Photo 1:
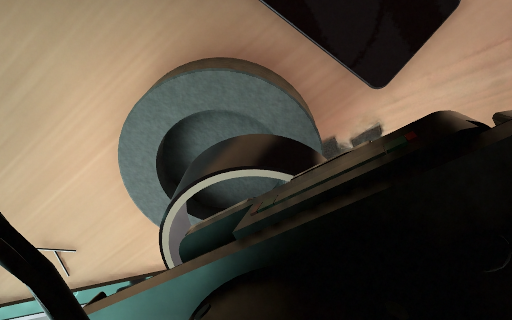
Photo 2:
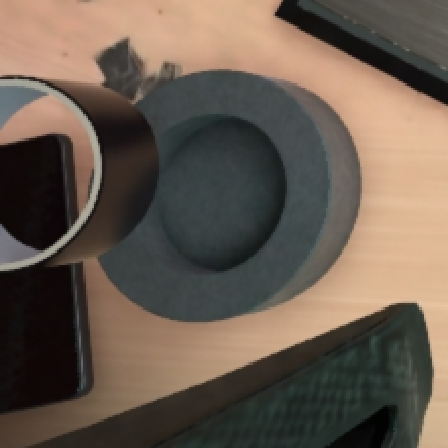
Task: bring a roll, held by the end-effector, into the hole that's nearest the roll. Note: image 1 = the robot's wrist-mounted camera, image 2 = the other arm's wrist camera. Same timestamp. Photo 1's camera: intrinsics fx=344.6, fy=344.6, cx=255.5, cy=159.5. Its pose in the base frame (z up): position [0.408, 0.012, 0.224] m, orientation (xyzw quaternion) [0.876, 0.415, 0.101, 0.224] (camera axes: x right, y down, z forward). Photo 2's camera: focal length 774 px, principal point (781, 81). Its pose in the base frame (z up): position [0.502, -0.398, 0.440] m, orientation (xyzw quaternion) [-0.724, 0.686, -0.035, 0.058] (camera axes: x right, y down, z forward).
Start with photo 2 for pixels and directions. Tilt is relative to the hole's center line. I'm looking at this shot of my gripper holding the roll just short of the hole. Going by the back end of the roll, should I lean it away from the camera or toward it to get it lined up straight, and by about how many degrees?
Away from the camera, 2.2°
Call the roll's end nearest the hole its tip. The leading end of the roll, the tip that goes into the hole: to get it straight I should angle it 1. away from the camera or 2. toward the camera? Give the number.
2
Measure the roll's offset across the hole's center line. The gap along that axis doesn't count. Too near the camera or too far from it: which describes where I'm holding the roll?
Too far from it.
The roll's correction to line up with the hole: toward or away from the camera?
Toward
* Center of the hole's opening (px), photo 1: (221, 171)
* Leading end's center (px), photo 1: (261, 211)
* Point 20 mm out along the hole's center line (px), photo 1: (218, 188)
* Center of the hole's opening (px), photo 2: (208, 193)
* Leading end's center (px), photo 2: (68, 171)
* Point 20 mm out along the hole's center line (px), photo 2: (178, 193)
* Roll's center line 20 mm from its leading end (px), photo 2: (27, 173)
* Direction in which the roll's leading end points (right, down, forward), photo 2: [-0.01, 0.08, 1.00]
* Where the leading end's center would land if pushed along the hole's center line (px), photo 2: (164, 173)
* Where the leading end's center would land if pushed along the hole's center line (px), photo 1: (261, 159)
